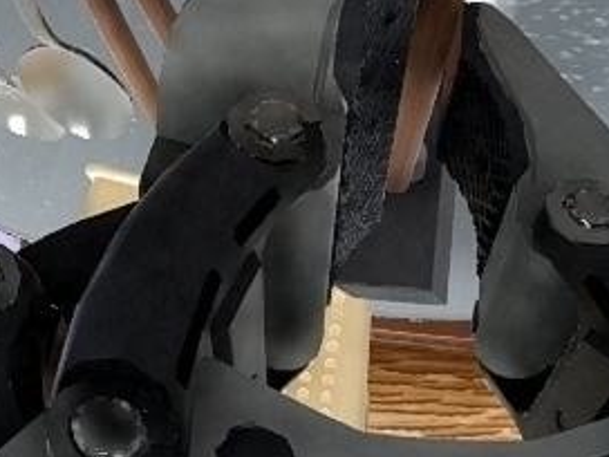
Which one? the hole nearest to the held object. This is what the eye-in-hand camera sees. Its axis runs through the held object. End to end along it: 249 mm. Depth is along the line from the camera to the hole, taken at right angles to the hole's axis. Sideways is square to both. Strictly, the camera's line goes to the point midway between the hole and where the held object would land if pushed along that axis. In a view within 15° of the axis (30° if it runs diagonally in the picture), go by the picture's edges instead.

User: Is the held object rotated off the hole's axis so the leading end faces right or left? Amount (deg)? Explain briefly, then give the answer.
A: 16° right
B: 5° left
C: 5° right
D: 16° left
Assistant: Leading end at (392, 178)
50 mm back along its center line: (419, 74)
If it were straight, that would be at (333, 88)
The difference has a component of 81.1 px right
At about 6.01 px/mm, that's 81.1 / 6.01 = 13.5 mm
Its tail end leans asin(13.5 / 50) = 16° that way, so its leading end points left
Answer: D

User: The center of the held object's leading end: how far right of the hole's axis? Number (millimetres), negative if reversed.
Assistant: -4.2

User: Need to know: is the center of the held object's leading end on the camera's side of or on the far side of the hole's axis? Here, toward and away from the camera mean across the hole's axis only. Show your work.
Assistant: Leading end at (392, 178), hole at (403, 160)
Gap along the axis ≈ 3.6 mm
Pushed straight in, it lands at (395, 182)
Its miss has a component of 15.3 px towards the camera
Scale that way ≈ 4.17 px/mm
Offset = 15.3 / 4.17 = 3.7 mm
Answer: camera's side
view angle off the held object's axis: 21°
